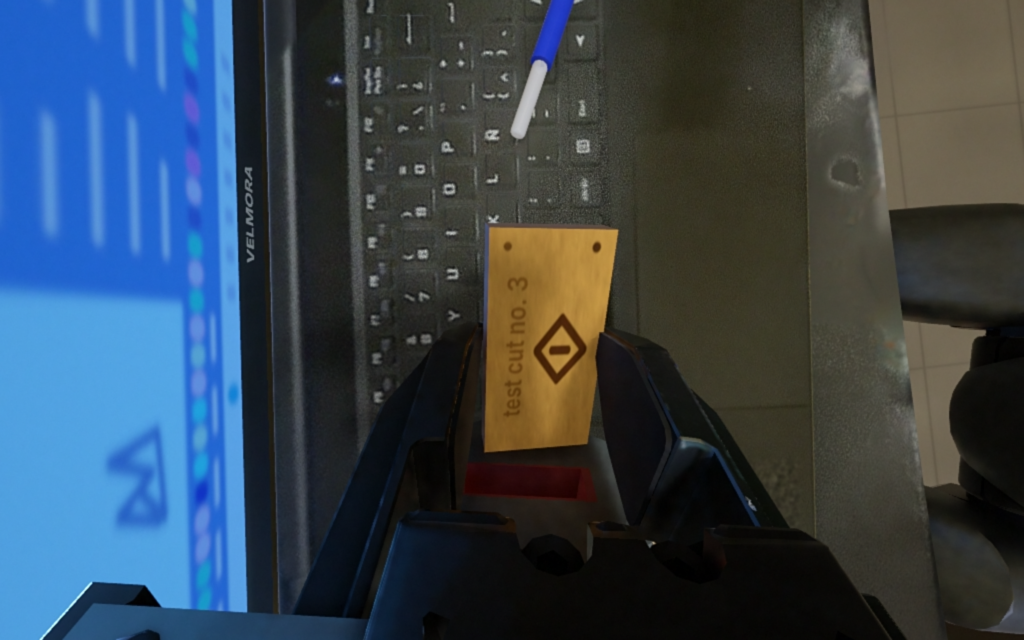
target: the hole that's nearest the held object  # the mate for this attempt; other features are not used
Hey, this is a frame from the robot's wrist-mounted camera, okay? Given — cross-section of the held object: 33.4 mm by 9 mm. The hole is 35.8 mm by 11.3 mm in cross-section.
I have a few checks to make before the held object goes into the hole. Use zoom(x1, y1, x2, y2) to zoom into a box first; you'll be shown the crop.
zoom(320, 160, 720, 560)
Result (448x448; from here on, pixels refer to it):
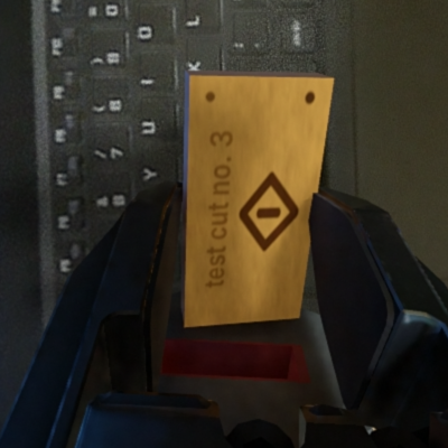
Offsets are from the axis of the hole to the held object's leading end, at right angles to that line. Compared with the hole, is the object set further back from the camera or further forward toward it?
Further back
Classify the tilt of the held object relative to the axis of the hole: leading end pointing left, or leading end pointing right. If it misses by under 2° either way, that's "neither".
neither
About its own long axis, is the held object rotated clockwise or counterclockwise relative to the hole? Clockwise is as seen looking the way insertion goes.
counterclockwise
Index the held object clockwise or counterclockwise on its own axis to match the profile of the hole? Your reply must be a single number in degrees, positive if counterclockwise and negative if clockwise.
-11
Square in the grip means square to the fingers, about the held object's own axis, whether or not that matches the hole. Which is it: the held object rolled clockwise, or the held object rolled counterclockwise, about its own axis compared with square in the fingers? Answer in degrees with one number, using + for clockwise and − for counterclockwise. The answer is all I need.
-11
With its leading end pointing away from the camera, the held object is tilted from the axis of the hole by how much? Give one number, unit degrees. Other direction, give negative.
1
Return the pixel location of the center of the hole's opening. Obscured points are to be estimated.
[227, 358]
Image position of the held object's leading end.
[239, 312]
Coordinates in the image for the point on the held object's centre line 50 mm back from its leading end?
[253, 149]
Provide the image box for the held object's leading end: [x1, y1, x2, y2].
[181, 298, 299, 328]
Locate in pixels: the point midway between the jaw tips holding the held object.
[248, 191]
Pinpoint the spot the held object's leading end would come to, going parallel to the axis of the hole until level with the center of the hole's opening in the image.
[238, 321]
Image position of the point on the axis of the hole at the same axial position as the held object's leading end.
[228, 348]
